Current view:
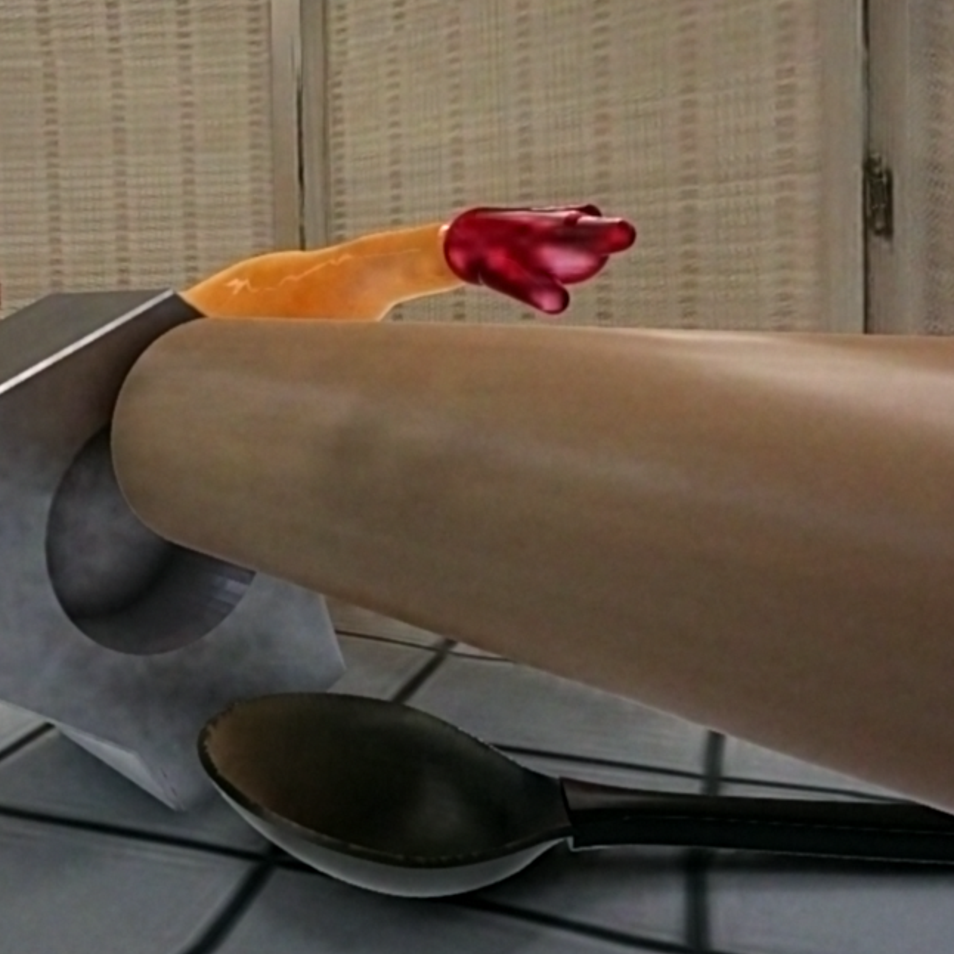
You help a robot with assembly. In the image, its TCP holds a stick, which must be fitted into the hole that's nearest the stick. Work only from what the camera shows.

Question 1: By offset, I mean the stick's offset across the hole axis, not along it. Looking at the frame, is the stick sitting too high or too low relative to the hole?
Too high
